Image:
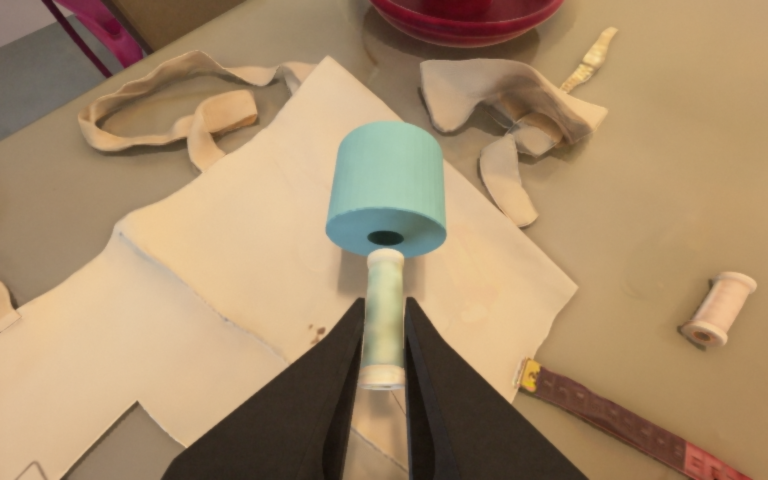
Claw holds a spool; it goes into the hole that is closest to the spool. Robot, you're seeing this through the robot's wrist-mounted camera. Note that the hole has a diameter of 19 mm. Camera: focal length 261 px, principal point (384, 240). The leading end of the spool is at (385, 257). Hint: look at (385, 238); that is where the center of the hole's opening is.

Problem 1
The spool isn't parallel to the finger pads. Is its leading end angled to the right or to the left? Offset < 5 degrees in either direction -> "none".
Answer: none
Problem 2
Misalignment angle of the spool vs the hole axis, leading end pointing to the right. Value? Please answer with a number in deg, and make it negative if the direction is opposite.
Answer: -1
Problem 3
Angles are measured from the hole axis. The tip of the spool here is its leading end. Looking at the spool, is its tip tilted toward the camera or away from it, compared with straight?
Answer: away
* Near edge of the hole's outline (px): (385, 230)
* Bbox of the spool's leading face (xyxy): [367, 247, 403, 266]
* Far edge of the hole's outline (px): (385, 245)
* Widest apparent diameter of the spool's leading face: 36 px
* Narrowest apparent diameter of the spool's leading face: 19 px
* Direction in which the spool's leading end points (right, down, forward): [0.03, -0.81, 0.58]
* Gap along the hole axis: 10 mm
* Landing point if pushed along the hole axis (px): (386, 238)
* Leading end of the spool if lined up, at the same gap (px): (384, 257)
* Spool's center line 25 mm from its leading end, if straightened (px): (383, 308)
